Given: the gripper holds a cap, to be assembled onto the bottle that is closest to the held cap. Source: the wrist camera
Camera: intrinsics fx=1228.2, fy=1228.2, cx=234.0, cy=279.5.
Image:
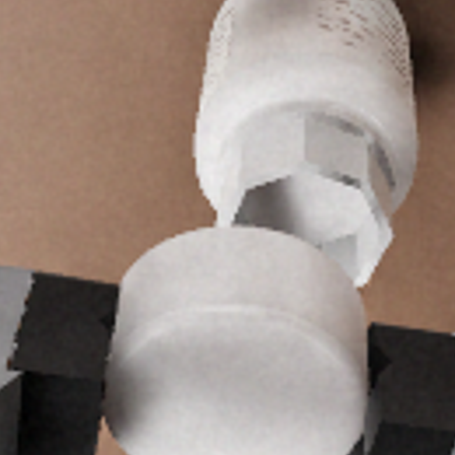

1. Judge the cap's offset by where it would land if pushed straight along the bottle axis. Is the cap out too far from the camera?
No
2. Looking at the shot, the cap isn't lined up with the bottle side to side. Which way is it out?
Left
